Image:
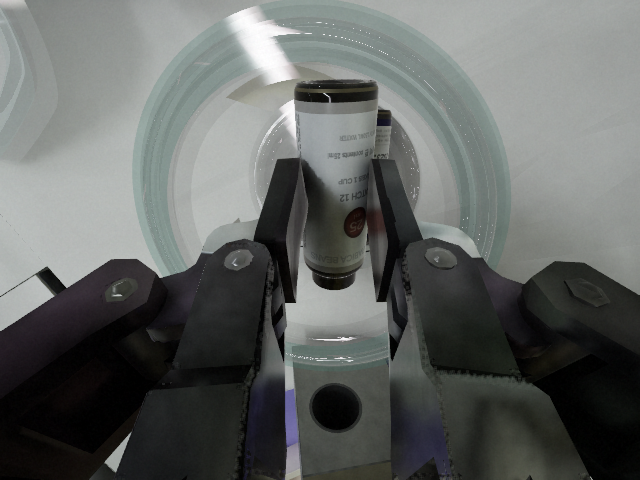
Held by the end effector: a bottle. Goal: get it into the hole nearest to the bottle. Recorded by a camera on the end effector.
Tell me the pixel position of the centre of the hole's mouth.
(335, 405)
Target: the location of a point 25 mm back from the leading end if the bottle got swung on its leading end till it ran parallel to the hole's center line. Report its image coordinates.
(334, 217)
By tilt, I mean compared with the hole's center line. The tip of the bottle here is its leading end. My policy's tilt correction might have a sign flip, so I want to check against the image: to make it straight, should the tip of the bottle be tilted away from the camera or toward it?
The tip should be tilted toward the camera.
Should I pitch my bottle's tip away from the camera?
No.
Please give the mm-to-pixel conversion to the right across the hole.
1.9
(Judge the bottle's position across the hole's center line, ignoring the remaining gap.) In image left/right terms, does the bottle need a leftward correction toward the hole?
No
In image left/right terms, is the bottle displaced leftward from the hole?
Yes
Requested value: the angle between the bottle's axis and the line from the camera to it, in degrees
50
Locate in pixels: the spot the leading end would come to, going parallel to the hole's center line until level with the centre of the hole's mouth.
(331, 405)
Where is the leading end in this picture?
(333, 275)
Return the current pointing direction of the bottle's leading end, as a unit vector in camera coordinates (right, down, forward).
[0.02, 0.84, 0.54]
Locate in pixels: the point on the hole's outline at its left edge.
(312, 404)
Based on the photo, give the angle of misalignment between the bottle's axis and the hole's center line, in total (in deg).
10
